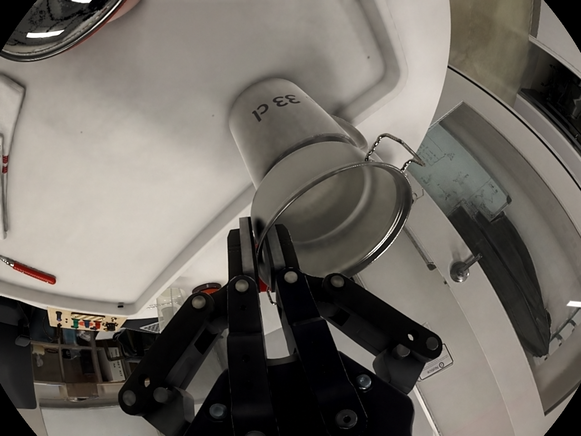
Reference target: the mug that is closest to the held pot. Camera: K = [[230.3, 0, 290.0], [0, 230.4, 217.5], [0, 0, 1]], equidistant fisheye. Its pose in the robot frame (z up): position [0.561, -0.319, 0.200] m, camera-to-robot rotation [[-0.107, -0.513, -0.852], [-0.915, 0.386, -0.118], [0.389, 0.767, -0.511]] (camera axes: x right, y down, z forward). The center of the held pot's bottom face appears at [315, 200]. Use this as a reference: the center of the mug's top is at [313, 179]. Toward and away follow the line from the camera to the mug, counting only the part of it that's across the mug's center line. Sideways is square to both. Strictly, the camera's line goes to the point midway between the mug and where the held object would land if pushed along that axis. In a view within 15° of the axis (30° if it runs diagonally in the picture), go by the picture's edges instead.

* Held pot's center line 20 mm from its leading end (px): [329, 220]
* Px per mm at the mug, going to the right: 1.4
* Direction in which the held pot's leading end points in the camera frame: [-0.35, -0.65, 0.68]
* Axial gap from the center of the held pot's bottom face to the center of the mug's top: 19.2 mm
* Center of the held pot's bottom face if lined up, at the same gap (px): [325, 199]
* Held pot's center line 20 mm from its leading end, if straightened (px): [329, 224]
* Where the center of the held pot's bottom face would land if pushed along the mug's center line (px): [303, 181]
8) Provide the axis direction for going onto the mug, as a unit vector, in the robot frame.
[0.00, 0.00, -1.00]
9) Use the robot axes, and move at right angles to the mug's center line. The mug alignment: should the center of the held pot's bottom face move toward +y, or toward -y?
-y
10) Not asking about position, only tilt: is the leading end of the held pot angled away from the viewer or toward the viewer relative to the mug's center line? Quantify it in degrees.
Away, 12°
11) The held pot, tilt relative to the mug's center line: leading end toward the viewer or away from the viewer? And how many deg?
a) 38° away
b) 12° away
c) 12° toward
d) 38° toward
b
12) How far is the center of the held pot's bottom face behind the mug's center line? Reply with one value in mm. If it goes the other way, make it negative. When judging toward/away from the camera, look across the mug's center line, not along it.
-5.2
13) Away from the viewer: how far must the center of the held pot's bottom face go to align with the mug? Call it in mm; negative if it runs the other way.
5.2
